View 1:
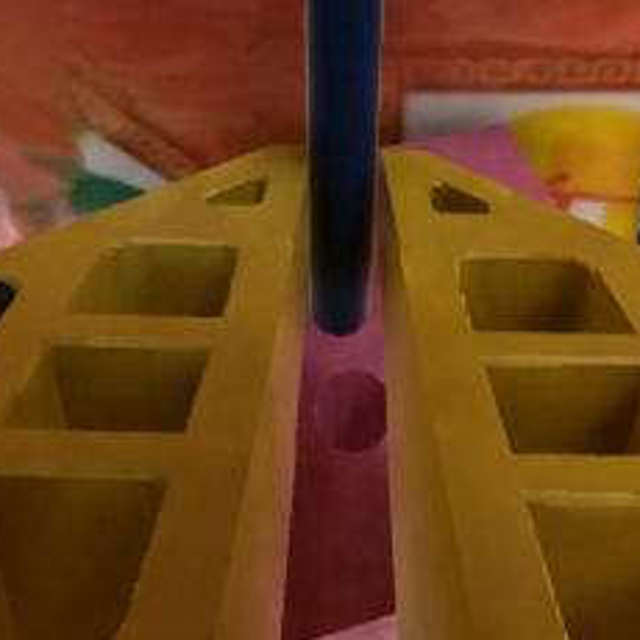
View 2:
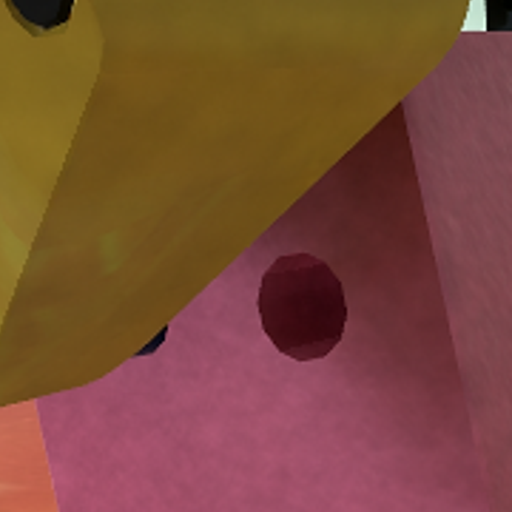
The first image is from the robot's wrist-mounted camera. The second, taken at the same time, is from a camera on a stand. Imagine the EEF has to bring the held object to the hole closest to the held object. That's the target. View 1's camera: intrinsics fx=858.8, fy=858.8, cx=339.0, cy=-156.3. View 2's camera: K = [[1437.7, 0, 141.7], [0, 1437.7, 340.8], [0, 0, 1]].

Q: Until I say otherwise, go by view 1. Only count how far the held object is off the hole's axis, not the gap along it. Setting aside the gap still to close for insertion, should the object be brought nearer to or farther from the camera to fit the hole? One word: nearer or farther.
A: farther
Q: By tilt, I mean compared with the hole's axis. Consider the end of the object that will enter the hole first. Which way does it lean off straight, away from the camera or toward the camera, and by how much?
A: Away from the camera, 4°
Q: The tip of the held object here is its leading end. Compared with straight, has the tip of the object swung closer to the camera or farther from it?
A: farther
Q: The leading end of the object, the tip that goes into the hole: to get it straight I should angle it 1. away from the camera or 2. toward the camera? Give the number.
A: 2
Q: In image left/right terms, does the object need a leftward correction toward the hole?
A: No
